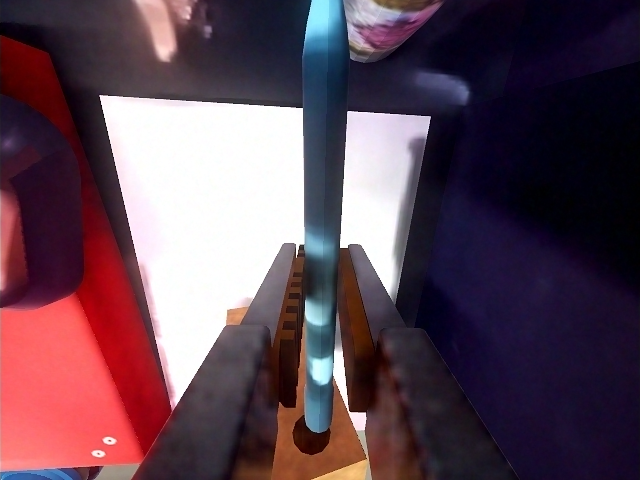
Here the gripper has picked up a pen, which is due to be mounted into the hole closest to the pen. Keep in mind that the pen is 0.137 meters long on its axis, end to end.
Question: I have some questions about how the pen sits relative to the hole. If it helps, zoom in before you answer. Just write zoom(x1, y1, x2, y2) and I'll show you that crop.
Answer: zoom(220, 290, 410, 480)
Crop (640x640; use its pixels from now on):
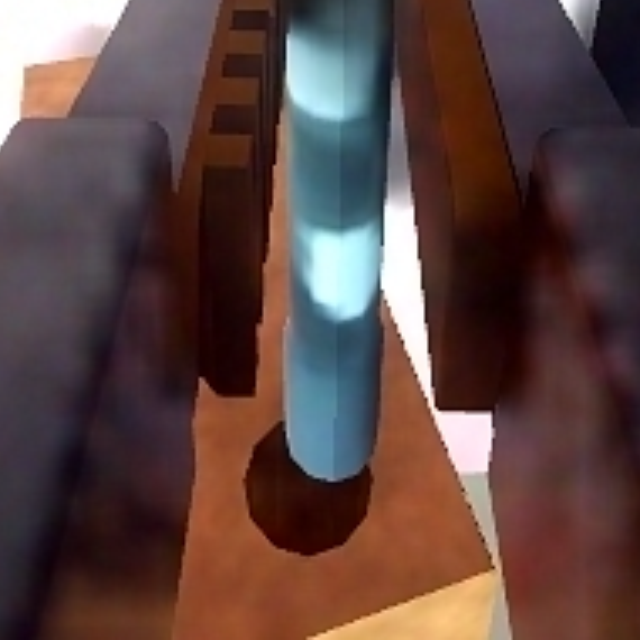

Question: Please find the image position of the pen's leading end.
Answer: (331, 436)

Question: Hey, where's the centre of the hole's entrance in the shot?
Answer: (308, 479)

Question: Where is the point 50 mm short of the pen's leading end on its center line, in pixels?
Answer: (338, 113)

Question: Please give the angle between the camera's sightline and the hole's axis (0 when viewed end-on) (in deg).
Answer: 30.8°

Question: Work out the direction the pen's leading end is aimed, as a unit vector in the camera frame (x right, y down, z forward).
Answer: [-0.02, 0.92, 0.40]

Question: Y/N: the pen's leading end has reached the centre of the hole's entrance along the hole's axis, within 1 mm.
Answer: no

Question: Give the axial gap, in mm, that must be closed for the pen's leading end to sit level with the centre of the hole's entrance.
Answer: 12.1 mm

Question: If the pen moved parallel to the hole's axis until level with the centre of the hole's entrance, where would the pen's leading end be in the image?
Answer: (328, 501)

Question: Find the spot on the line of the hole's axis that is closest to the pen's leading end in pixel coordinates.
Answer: (310, 415)

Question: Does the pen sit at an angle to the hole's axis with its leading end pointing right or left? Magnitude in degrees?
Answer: right, 1.0°

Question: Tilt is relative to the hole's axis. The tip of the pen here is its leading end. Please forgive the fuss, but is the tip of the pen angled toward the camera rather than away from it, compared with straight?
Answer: No

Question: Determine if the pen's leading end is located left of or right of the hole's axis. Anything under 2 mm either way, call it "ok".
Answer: right

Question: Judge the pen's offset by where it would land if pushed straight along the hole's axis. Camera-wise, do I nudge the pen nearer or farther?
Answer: farther

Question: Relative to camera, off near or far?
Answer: Near
